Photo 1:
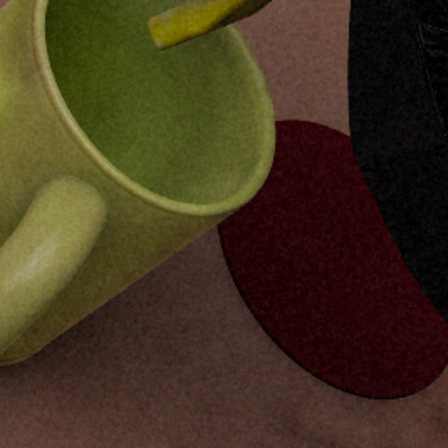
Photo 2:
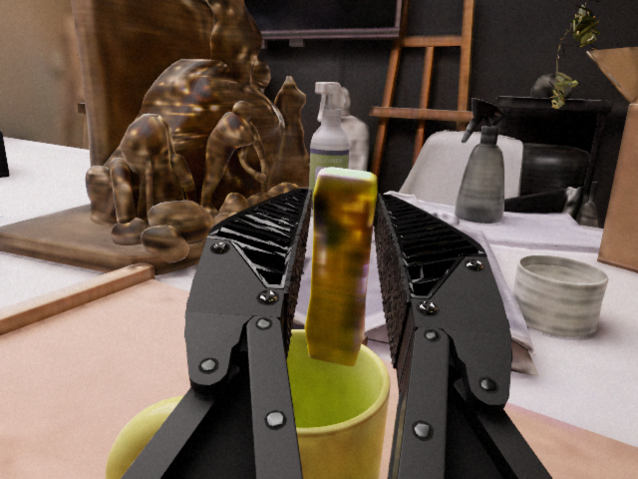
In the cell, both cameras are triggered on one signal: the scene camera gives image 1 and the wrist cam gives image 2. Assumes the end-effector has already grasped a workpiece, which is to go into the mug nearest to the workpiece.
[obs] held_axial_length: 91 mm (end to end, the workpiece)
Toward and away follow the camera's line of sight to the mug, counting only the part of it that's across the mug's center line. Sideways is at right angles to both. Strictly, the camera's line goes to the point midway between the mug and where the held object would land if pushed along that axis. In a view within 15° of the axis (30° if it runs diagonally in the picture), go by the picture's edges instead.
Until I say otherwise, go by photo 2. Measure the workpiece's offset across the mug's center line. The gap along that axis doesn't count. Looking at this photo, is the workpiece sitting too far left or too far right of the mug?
It's sitting too far right.

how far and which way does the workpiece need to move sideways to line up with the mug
13 mm left

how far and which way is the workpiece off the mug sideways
13 mm right

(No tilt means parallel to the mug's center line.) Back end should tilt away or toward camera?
away

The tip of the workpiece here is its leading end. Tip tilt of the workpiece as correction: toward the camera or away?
As correction, the tip should be tilted 12° toward the camera.

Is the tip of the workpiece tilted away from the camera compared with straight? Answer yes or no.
yes

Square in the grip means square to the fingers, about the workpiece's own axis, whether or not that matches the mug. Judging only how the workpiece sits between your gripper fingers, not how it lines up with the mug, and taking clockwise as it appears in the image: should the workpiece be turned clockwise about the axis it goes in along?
No

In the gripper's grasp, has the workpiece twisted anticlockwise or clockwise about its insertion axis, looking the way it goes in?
Clockwise

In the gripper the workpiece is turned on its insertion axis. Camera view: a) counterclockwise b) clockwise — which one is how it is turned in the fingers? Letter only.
b

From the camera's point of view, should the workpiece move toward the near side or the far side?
Toward the near side.

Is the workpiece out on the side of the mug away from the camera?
Yes

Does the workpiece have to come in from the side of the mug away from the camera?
Yes
